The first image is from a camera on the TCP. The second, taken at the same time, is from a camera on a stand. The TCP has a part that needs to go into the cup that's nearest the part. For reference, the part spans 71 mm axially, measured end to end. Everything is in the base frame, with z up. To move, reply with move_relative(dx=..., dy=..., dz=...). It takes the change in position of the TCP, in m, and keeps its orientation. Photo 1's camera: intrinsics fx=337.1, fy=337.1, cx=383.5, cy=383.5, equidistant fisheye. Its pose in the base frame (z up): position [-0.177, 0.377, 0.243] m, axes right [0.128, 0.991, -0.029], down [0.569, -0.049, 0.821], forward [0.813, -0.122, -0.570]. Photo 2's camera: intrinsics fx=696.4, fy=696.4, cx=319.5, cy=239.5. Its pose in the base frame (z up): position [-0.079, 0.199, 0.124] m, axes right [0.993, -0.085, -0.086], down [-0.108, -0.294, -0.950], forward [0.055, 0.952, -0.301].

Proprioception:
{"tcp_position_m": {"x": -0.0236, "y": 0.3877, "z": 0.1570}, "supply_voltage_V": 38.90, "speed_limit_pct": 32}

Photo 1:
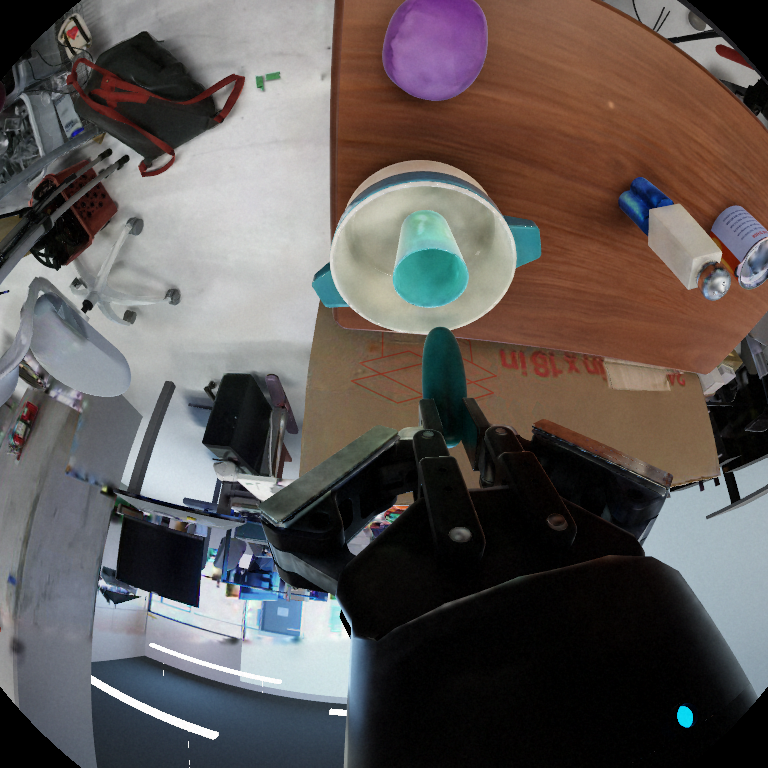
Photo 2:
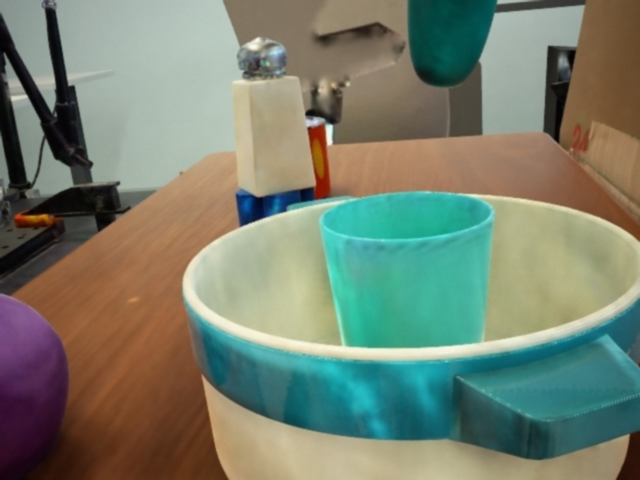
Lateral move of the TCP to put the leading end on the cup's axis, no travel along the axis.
move_relative(dx=-0.0119, dy=-0.0027, dz=0.0000)
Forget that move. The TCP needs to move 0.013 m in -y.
move_relative(dx=0.0000, dy=-0.0130, dz=0.0000)
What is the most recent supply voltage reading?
38.90 V
